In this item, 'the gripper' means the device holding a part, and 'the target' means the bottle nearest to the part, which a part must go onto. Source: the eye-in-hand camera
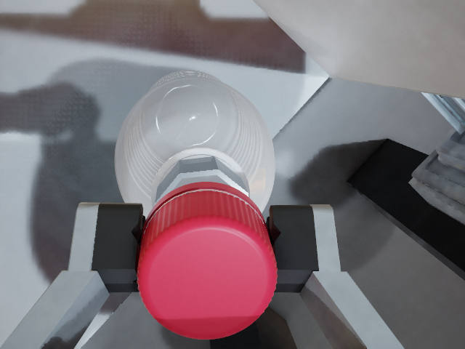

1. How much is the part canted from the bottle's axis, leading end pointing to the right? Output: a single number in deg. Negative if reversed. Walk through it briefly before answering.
Leading end at [205, 240]
20 mm back along its center line: [208, 279]
If it were straight, that would be at [209, 272]
The difference has a component of 2.6 px to the left
At about 4.64 px/mm, that's 2.6 / 4.64 = 0.6 mm
Its tail end leans asin(0.6 / 20) = 2° that way, so its leading end points to the right
So: 2
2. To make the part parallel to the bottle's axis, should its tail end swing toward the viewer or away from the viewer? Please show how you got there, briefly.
If it were straight, the part would be seen about 20° from end-on
It's seen about 25° from end-on
Its tail end leans 25 - 20 = 5° away from the viewer, so its leading end points toward the viewer
So: Toward
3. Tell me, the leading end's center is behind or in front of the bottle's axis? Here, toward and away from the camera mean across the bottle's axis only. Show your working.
Leading end at [205, 240], bottle at [203, 216]
Gap along the axis ≈ 6.1 mm
Pushed straight on, it lands at [204, 232]
Its miss has a component of 15.6 px away from the viewer
Scale that way ≈ 3.62 px/mm
Offset = 15.6 / 3.62 = 4.3 mm
So: Behind
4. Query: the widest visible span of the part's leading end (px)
125 px
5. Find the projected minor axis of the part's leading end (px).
113 px
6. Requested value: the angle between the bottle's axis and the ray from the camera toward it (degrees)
18°
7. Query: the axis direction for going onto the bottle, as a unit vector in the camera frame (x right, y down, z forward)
[-0.10, -0.22, 0.97]
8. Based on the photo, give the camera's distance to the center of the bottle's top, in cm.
13.8 cm
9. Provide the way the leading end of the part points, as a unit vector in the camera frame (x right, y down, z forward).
[-0.08, -0.31, 0.95]
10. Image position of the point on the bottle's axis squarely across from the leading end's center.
[204, 223]
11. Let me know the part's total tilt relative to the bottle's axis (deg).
5°
